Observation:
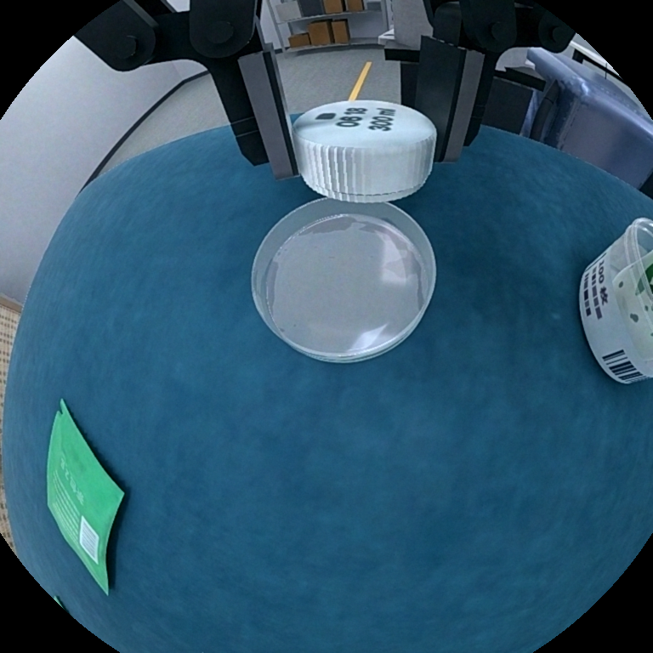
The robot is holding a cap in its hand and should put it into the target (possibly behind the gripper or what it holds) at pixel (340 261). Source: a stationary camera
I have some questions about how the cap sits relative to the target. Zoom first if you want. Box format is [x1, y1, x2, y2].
[140, 100, 500, 460]
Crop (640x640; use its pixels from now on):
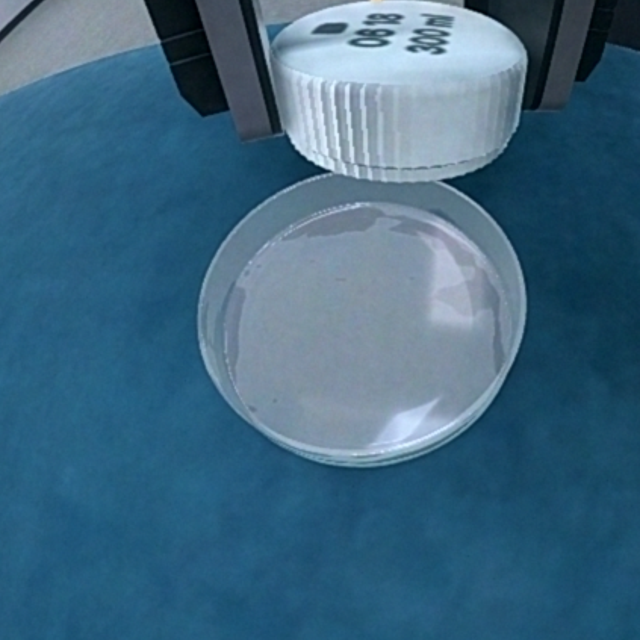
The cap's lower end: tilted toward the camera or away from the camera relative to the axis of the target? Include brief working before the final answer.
If it were straight, the cap would be seen about 52° from end-on
It's seen about 59° from end-on
Its rear end leans 59 - 52 = 7° away from the camera, so its lower end points toward the camera
Answer: toward
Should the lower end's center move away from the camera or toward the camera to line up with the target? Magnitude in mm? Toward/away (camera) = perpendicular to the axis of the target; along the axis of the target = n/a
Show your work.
Lower end at [398, 118], target at [355, 286]
Gap along the axis ≈ 16.4 mm
Pushed straight in, it lands at [404, 180]
Its miss has a component of 99.9 px away from the camera
Scale that way ≈ 4.07 px/mm
Offset = 99.9 / 4.07 = 24.5 mm
Answer: toward, 24.5 mm
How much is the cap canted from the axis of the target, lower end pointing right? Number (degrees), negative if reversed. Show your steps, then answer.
Lower end at [398, 118]
10 mm back along its center line: [397, 69]
If it were straight, that would be at [394, 73]
The difference has a component of 4.3 px right
At about 6.13 px/mm, that's 4.3 / 6.13 = 0.7 mm
Its rear end leans asin(0.7 / 10) = 4° that way, so its lower end points left
Answer: -4
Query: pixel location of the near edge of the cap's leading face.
[416, 183]
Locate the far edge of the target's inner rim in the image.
[344, 172]
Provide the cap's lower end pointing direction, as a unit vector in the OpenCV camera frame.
[0.11, 0.43, 0.90]
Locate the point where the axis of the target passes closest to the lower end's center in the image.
[341, 229]
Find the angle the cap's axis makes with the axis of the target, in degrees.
8°
